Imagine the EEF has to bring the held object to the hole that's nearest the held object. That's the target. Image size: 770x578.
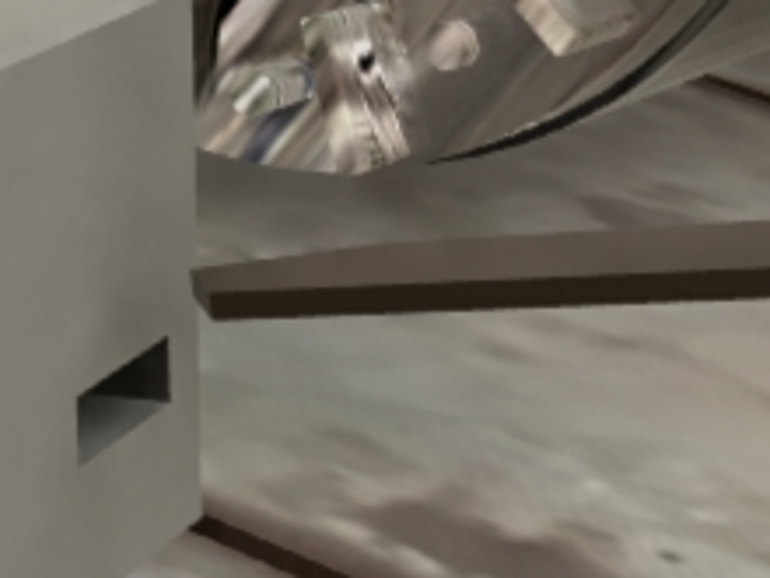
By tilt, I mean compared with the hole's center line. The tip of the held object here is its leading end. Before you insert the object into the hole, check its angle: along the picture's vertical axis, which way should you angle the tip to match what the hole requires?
Up
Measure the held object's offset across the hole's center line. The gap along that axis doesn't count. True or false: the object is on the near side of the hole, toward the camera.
True
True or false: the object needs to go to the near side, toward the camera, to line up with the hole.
False
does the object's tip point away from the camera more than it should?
yes
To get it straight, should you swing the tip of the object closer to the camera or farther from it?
closer
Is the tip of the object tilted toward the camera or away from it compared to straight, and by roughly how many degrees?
Away from the camera, 5°
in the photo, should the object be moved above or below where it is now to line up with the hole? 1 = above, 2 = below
2
